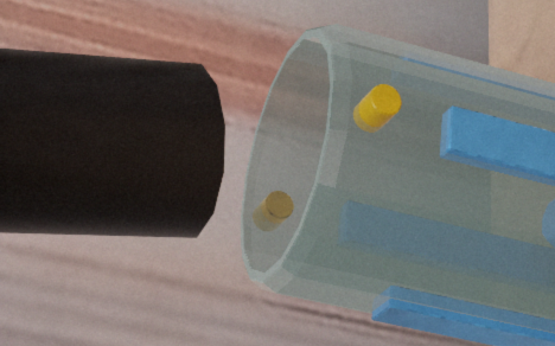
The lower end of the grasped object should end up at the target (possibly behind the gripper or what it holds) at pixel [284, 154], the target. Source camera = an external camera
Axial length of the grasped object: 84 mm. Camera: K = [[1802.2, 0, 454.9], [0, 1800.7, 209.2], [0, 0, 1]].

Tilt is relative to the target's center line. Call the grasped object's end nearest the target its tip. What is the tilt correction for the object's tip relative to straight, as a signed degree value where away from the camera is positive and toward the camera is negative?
-9°
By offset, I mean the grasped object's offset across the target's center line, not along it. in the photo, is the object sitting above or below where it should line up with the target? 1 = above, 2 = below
2
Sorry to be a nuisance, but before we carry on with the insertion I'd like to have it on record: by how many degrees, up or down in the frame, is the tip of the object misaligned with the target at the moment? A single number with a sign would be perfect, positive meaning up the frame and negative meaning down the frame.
+10°
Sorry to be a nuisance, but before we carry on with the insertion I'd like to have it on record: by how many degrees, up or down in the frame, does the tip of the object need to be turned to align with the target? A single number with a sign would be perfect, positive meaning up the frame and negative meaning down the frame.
-10°
